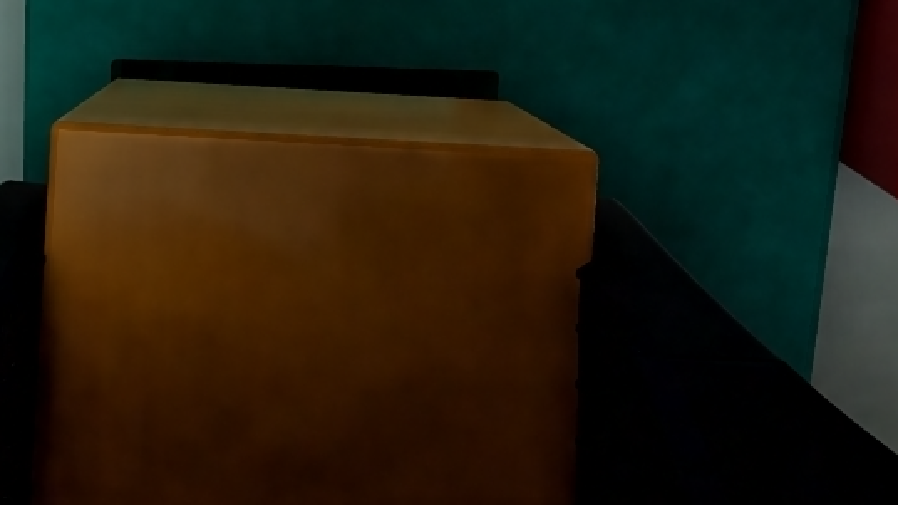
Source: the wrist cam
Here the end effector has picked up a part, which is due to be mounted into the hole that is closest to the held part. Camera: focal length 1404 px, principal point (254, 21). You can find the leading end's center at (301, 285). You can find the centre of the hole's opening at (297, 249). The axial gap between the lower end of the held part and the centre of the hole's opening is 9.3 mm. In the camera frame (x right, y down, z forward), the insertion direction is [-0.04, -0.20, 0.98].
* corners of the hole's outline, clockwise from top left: (110, 58), (501, 71), (472, 429), (102, 421)
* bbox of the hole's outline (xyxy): [102, 58, 501, 429]
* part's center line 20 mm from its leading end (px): (304, 337)
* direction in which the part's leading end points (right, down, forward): [0.02, -0.04, 1.00]
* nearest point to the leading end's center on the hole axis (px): (304, 282)
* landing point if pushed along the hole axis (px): (295, 252)
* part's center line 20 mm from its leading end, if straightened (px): (318, 373)
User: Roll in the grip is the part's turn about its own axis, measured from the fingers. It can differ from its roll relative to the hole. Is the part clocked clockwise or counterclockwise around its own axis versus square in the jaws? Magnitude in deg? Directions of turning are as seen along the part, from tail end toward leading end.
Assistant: clockwise, 1 degree
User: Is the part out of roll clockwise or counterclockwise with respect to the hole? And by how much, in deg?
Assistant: clockwise, 1 degree
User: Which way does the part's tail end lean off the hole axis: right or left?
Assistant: left
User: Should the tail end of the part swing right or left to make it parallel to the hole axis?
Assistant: right
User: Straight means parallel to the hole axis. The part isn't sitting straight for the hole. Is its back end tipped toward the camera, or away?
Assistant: Toward
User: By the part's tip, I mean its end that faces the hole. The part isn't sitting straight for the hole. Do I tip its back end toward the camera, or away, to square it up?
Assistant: Away
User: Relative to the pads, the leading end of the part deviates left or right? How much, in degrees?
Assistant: 0 degrees
